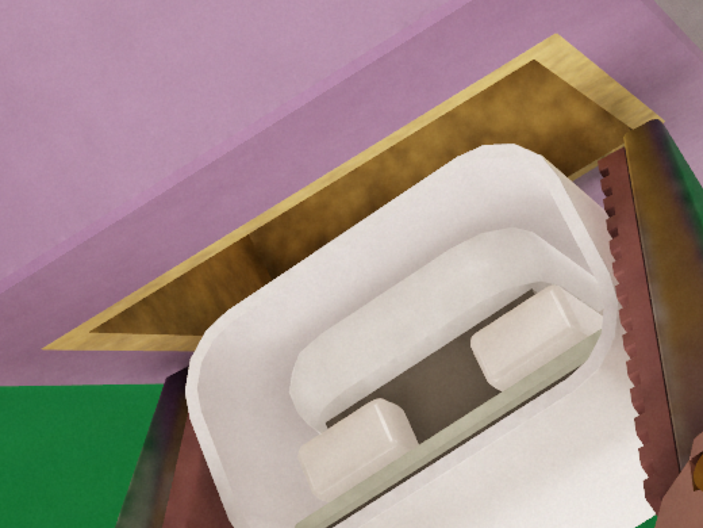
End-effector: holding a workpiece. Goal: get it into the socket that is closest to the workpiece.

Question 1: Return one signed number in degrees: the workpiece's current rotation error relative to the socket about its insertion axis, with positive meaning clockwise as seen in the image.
-2

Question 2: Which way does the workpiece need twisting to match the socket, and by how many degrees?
Clockwise, 2°

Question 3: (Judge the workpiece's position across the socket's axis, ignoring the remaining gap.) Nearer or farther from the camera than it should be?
farther

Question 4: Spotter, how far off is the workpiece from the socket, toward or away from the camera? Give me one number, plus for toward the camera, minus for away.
-12.4 mm

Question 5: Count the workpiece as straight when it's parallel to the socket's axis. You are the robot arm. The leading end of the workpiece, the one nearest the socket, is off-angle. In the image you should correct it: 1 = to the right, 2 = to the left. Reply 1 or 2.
2

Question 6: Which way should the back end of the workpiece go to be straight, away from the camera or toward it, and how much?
Away from the camera, 16 degrees.

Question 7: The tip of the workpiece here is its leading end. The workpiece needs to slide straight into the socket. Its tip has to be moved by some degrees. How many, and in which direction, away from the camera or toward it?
16 degrees, toward the camera.

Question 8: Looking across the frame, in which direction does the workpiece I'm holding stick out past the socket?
To the right.

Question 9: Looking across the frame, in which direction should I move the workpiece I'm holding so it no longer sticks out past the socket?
To the left.

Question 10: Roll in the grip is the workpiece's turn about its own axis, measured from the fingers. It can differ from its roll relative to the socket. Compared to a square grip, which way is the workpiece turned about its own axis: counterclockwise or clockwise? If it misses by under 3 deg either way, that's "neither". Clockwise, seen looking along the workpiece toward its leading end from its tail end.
neither
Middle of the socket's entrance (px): [396, 220]
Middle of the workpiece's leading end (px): [443, 295]
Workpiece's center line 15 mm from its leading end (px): [498, 410]
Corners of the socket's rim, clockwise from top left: [88, 332], [533, 59], [643, 131], [294, 340]
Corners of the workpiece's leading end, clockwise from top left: [192, 333], [492, 132], [654, 263], [403, 424]
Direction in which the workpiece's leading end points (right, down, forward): [-0.42, -0.79, 0.45]
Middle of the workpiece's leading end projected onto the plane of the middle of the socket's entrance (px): [414, 240]
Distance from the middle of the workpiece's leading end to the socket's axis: 12.4 mm
